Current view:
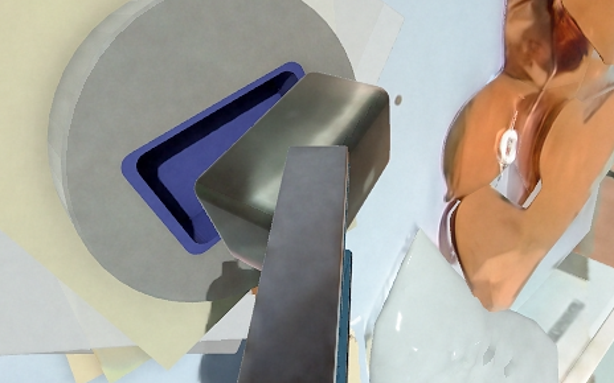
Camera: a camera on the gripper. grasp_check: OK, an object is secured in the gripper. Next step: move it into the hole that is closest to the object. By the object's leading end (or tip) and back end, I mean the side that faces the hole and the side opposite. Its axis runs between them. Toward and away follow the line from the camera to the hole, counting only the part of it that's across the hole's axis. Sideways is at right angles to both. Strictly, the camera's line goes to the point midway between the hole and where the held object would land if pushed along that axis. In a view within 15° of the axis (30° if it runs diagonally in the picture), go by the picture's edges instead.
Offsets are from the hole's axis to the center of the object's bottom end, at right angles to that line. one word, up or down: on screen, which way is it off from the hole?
up

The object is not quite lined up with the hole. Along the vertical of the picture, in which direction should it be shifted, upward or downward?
Downward

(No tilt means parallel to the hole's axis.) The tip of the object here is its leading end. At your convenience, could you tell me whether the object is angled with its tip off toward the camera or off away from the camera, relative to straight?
Toward

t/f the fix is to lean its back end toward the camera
true
